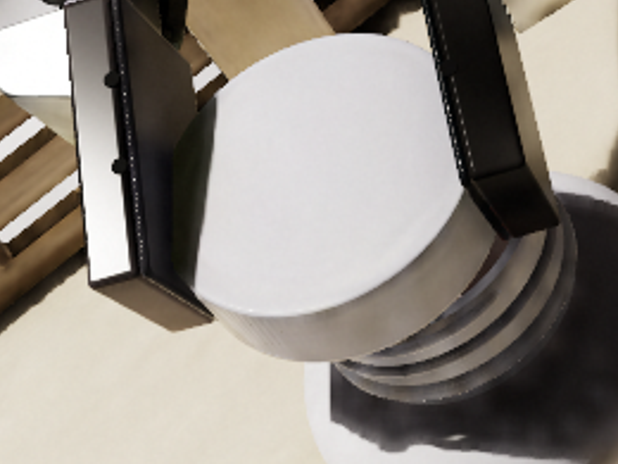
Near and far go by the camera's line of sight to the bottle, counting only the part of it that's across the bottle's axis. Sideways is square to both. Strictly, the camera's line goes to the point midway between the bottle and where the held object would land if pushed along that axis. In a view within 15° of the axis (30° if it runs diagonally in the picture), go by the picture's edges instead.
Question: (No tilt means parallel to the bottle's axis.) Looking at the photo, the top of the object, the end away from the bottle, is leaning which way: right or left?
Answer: right
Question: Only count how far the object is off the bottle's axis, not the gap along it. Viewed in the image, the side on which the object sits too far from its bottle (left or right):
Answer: Left
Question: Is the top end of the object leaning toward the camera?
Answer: Yes
